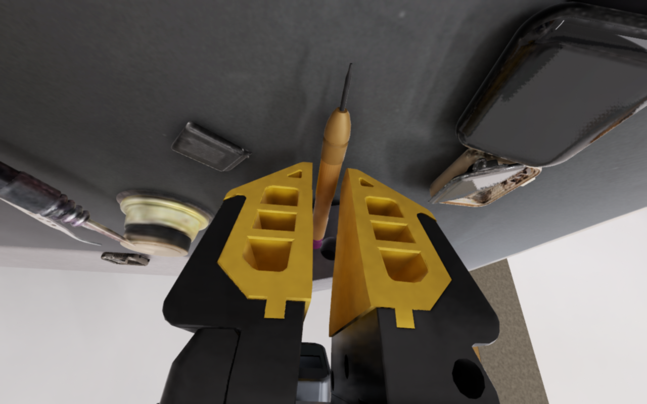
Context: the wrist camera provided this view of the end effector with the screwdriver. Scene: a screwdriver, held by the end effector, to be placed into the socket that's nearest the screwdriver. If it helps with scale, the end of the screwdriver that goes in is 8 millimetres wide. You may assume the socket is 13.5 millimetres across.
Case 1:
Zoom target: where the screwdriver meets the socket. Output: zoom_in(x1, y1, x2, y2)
zoom_in(270, 180, 370, 280)
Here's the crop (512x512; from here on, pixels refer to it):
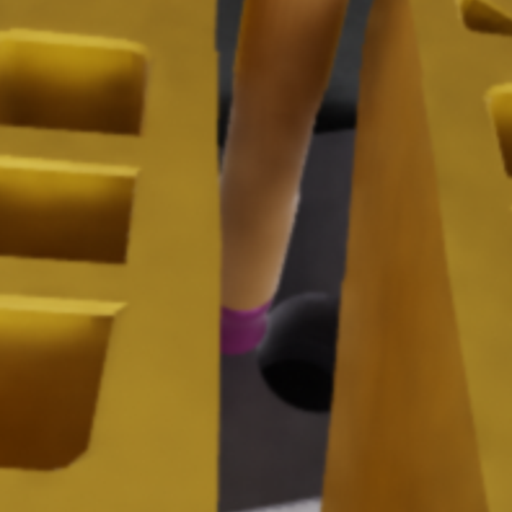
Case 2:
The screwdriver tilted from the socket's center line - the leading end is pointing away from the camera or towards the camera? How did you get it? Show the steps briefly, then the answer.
If it were straight, the screwdriver would be seen about 17° from end-on
It's seen about 30° from end-on
Its tail end leans 30 - 17 = 13° away from the camera, so its leading end points towards the camera
Final answer: towards
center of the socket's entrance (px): x=317, y=351
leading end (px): x=230, y=325
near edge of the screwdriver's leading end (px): x=220, y=355
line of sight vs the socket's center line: 17°
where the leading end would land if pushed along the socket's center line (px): x=229, y=330
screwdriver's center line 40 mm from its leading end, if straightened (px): x=256, y=179
